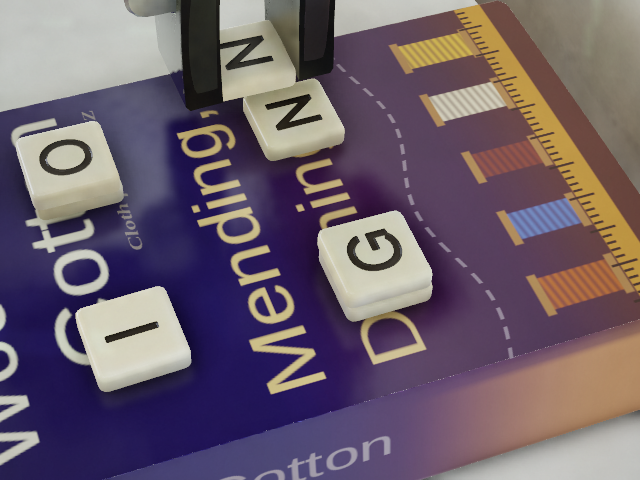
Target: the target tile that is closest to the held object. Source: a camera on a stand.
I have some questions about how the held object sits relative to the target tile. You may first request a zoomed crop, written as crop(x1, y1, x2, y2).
crop(30, 0, 360, 330)
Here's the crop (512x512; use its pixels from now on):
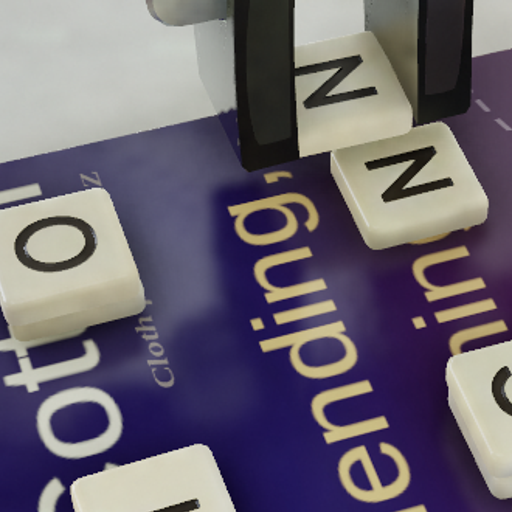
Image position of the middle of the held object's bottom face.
(333, 102)
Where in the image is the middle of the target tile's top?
(408, 173)
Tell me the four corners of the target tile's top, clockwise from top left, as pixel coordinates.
(326, 145), (445, 116), (492, 202), (369, 233)
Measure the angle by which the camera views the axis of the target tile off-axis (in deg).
45°
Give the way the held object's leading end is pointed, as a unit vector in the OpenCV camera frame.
[-0.04, 0.62, 0.78]
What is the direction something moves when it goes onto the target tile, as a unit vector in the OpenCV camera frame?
[-0.04, 0.63, 0.77]
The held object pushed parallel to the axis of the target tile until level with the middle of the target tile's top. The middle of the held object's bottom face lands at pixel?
(333, 135)
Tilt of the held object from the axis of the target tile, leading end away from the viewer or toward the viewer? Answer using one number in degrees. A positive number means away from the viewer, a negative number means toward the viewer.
1
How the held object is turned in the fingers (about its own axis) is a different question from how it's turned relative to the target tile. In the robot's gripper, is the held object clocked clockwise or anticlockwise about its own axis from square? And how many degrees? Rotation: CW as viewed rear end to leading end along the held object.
clockwise, 3°
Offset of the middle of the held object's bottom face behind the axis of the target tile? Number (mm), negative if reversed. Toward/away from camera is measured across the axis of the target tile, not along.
8
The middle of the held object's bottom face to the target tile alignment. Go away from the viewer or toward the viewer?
toward
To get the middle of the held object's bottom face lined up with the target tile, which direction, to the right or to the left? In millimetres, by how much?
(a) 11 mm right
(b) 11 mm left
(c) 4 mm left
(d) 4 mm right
a
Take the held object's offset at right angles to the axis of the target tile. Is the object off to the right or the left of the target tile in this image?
The left
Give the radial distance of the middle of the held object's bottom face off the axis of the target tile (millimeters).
14 mm
